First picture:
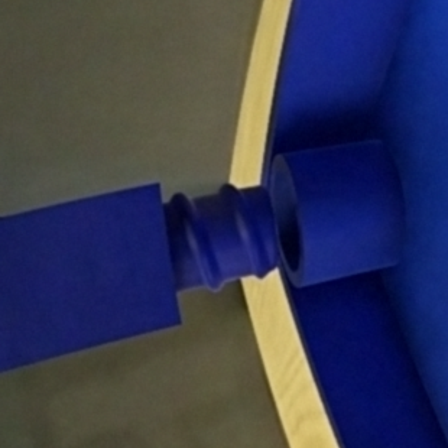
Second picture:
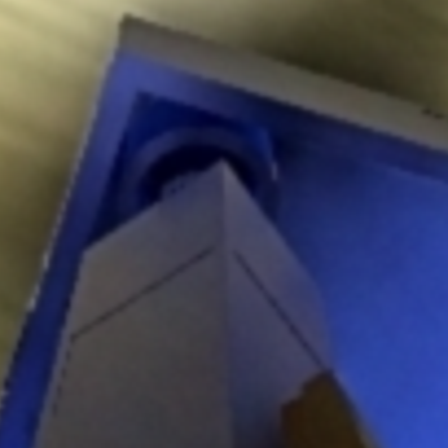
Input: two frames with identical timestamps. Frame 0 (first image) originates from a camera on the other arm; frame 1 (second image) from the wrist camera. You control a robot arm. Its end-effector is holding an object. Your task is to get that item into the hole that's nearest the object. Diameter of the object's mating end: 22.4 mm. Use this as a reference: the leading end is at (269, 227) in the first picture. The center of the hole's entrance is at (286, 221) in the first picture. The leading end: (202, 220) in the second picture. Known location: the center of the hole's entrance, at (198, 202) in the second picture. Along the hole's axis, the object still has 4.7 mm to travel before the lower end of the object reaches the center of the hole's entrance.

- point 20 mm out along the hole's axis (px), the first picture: (206, 238)
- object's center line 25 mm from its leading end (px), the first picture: (167, 248)
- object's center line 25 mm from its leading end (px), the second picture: (201, 270)
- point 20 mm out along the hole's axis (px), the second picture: (199, 243)
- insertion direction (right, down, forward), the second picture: [0.07, -0.21, 0.98]
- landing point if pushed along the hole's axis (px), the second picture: (201, 210)
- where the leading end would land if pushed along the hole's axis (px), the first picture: (288, 223)

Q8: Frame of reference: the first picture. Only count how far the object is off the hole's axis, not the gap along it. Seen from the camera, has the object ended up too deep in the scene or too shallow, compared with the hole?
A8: Too shallow

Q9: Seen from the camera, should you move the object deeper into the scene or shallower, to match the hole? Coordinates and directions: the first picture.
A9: Deeper

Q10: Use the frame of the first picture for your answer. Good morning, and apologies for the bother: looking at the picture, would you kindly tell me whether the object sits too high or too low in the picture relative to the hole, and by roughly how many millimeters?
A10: Too low, by 1 mm

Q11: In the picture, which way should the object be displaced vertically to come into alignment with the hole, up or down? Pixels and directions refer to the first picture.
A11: Up

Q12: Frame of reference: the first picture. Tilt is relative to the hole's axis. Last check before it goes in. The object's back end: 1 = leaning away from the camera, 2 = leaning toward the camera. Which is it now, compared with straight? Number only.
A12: 1

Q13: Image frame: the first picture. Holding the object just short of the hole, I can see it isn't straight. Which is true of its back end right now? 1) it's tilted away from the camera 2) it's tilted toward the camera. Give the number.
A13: 1
